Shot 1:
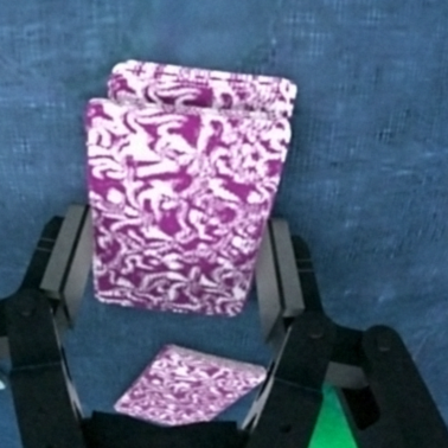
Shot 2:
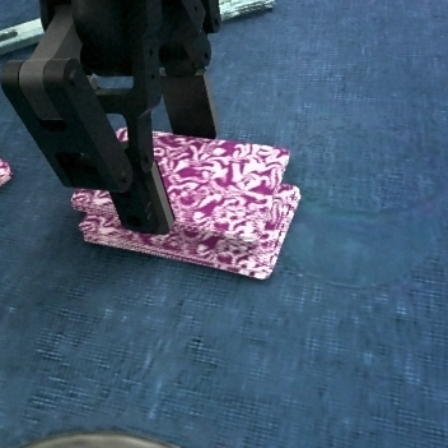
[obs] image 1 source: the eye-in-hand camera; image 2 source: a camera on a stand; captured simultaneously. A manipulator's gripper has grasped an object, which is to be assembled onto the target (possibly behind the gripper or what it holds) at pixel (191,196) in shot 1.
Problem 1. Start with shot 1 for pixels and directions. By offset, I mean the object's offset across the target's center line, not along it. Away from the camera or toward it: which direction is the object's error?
Away from the camera.

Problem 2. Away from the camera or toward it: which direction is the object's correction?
Toward the camera.

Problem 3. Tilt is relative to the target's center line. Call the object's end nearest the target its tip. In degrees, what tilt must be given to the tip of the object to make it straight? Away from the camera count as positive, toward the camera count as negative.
+2°

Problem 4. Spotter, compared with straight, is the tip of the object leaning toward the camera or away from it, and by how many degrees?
Toward the camera, 2°

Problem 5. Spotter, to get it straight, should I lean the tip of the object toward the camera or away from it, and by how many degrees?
Away from the camera, 2°

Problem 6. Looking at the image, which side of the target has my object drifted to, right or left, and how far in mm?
Left, 4.2 mm

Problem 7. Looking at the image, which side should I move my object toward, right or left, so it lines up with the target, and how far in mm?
Right, 4.2 mm
